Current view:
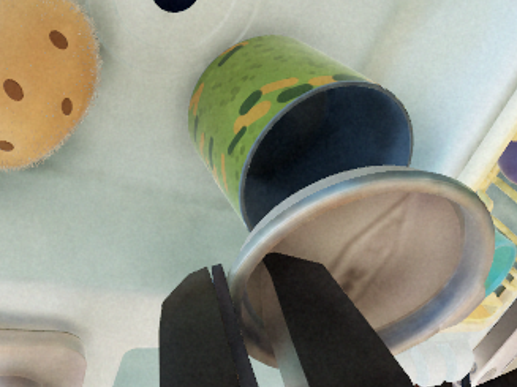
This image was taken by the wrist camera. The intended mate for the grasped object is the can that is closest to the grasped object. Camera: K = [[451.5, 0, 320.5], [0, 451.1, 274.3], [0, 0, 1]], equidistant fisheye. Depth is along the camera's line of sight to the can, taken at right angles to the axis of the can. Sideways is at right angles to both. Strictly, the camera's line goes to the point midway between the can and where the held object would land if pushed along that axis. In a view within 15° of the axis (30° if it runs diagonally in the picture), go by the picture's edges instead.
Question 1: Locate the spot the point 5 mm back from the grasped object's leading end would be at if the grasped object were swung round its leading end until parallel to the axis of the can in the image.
x=369, y=281
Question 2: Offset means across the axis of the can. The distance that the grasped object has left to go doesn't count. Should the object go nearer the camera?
No
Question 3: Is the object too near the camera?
Yes
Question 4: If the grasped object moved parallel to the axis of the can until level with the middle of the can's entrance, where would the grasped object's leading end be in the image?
x=284, y=183
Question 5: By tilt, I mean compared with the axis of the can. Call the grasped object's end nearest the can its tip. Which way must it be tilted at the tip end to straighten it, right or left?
left
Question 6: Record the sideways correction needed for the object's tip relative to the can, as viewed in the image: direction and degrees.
Left, 12°
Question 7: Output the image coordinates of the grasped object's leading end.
x=358, y=267
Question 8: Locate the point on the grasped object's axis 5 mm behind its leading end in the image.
x=365, y=283
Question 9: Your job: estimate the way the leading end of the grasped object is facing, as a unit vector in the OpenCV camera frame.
[-0.27, -0.72, 0.63]
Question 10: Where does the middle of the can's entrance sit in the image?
x=334, y=176
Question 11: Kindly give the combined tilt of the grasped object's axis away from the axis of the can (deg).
14
